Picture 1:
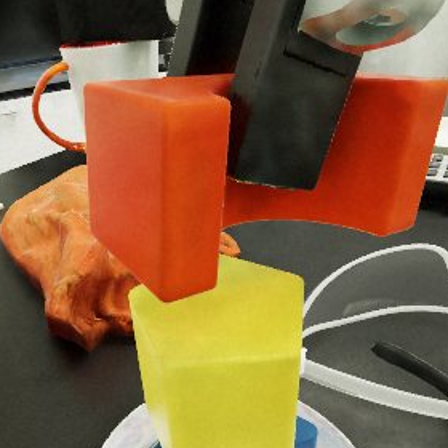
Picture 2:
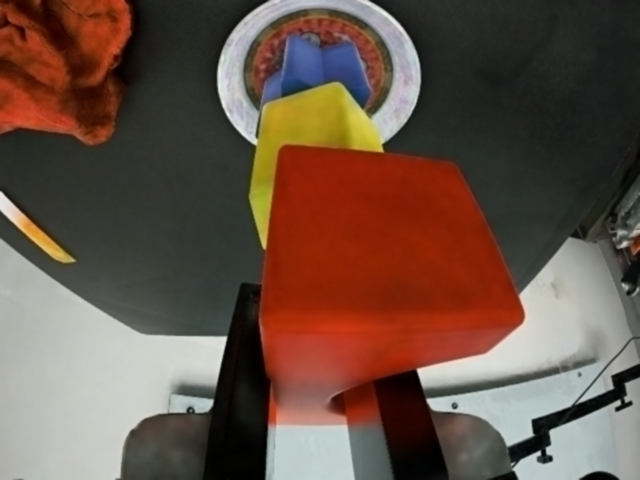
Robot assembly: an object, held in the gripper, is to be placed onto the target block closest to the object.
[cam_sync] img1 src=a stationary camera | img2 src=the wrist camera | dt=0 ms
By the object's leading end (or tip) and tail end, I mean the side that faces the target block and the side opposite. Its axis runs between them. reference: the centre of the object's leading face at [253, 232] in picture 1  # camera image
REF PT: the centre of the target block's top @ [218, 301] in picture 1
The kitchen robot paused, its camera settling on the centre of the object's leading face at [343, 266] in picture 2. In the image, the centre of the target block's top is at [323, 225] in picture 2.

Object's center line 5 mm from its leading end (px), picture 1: [256, 209]
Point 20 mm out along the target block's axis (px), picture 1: [215, 221]
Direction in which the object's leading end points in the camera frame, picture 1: [0.00, 0.92, 0.40]
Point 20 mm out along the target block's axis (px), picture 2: [325, 295]
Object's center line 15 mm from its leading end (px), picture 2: [348, 328]
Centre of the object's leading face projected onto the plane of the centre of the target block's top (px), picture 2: [339, 208]
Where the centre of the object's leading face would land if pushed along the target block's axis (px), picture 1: [253, 296]
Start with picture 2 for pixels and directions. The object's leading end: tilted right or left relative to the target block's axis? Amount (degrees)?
1 degree left
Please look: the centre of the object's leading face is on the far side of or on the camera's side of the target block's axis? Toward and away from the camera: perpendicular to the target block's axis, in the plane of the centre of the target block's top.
Camera's side
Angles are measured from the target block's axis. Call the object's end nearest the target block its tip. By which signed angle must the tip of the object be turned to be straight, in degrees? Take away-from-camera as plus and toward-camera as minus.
-8°
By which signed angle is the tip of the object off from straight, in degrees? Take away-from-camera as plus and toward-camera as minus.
+8°
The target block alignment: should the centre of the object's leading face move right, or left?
Left
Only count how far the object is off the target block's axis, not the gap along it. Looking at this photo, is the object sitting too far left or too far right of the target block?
It's sitting too far right.
